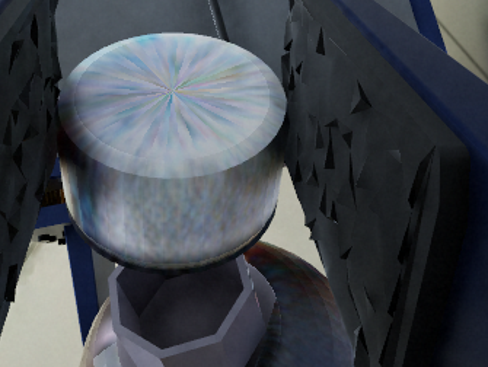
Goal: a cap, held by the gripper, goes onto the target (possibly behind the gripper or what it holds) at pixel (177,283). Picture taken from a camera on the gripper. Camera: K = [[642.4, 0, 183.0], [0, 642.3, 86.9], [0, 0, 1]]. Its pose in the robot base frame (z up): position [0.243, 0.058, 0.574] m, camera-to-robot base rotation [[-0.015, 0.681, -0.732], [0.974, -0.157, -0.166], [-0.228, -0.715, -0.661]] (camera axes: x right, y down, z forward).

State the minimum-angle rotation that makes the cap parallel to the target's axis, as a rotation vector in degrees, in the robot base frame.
[13, 4, 0]

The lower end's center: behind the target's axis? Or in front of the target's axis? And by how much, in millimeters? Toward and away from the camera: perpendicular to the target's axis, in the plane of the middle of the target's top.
0 mm

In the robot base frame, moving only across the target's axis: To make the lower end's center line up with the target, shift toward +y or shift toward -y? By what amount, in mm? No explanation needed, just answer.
-y, 5 mm

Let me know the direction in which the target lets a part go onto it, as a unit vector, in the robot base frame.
[0.00, 0.00, -1.00]
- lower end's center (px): [171, 185]
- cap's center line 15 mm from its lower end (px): [171, 110]
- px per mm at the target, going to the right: 5.8
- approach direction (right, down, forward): [0.23, 0.72, 0.66]
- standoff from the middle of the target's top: 24 mm
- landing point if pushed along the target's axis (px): [204, 268]
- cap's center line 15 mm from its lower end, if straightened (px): [145, 117]
